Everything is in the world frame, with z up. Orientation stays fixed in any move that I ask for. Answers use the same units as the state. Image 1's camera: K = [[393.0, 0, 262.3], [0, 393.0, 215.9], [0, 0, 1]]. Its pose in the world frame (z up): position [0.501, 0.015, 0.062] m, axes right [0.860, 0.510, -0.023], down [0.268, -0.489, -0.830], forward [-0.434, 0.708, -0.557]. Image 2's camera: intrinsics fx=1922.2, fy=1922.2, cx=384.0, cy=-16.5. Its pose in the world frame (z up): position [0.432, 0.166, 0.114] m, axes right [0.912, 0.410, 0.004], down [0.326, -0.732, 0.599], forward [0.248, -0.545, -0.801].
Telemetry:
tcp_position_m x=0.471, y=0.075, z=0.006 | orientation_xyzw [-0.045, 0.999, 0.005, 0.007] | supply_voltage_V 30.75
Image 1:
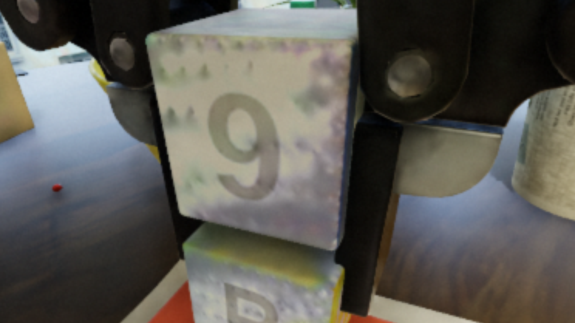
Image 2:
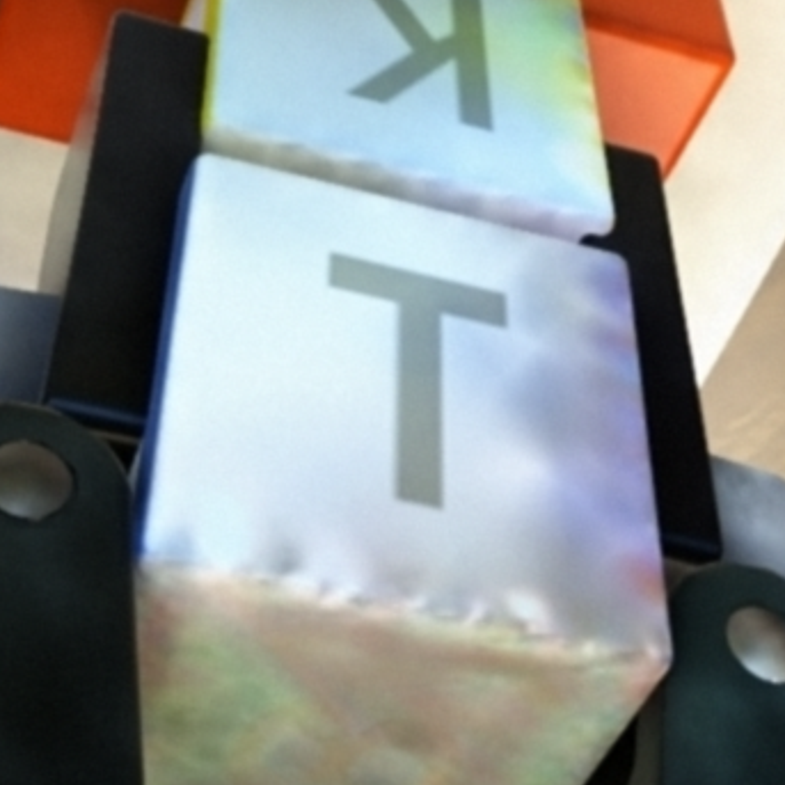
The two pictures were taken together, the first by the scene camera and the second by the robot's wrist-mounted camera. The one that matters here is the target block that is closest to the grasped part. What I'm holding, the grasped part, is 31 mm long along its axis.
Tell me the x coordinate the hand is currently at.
0.471
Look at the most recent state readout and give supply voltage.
30.75 V
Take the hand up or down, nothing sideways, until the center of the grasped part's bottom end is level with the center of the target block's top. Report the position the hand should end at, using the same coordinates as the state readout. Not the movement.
x=0.471, y=0.075, z=0.001
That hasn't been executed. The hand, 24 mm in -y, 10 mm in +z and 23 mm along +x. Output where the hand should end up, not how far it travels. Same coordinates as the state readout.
x=0.494, y=0.051, z=0.016
